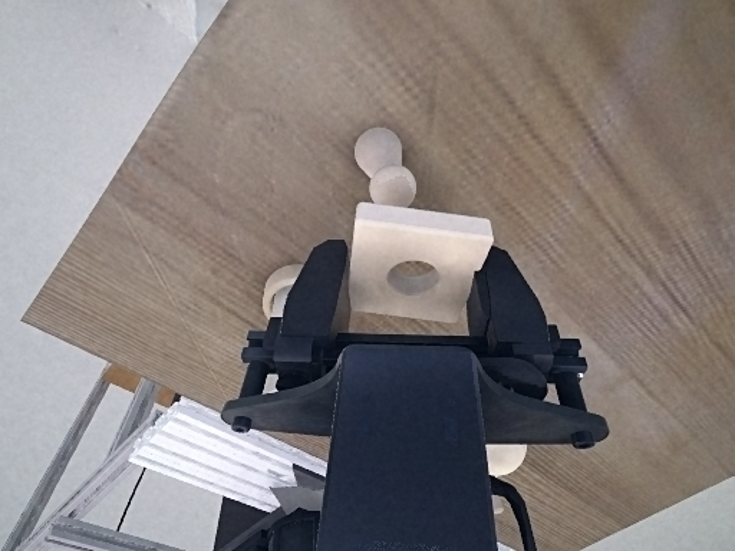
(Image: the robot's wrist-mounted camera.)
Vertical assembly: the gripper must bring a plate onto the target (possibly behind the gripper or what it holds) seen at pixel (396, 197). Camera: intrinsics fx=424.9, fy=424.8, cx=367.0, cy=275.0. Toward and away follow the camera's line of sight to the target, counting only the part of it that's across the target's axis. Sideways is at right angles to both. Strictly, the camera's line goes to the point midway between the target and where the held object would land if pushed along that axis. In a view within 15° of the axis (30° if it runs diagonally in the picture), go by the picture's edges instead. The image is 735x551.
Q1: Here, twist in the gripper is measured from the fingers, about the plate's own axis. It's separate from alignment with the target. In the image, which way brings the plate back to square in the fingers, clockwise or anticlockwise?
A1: anticlockwise
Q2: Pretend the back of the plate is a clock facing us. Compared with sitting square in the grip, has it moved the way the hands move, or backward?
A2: It has moved the way the hands move, 9°.
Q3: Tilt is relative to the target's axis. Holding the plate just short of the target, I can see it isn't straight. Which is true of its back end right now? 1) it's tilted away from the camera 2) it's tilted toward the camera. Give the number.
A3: 1
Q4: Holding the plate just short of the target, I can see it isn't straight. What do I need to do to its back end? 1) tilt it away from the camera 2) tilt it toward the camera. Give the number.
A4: 2
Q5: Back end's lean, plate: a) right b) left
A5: b
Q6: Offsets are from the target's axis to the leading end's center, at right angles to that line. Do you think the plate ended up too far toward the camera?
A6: No
